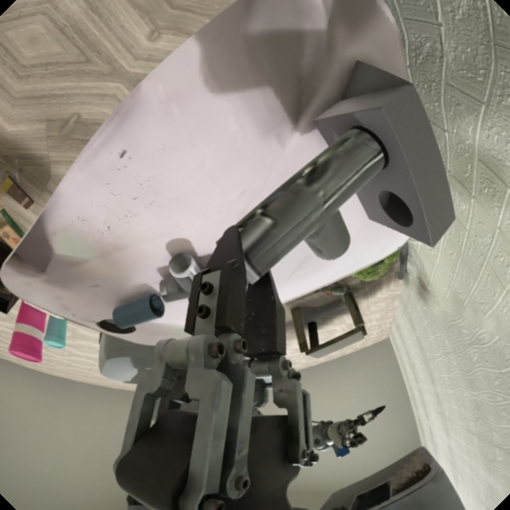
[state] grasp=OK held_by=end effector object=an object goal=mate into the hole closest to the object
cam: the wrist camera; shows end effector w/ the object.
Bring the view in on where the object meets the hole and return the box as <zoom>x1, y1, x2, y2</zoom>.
<zoom>200, 100, 440, 340</zoom>
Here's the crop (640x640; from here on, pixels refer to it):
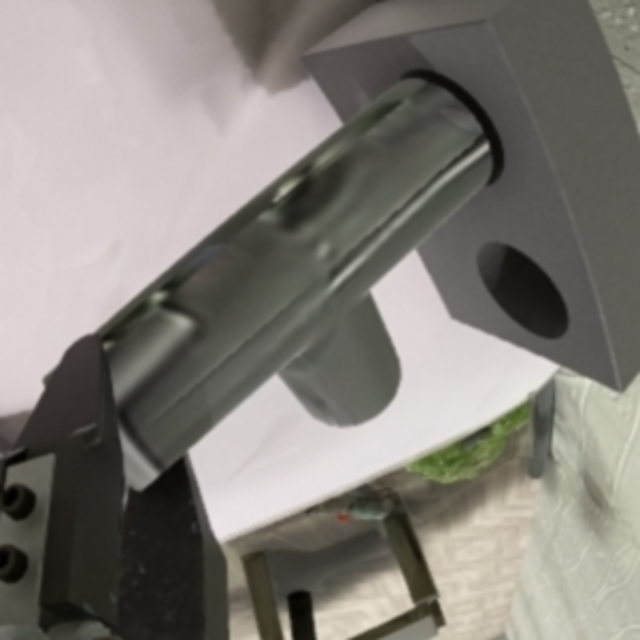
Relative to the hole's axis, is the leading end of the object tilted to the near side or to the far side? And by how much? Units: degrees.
Far side, 1 degree
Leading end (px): [440, 133]
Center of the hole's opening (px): [448, 129]
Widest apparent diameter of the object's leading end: 133 px
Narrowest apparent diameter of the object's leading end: 70 px
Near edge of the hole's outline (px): [478, 102]
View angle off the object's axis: 56 degrees
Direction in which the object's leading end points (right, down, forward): [0.75, -0.66, -0.03]
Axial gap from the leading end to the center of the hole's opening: 0 mm
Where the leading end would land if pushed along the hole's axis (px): [441, 132]
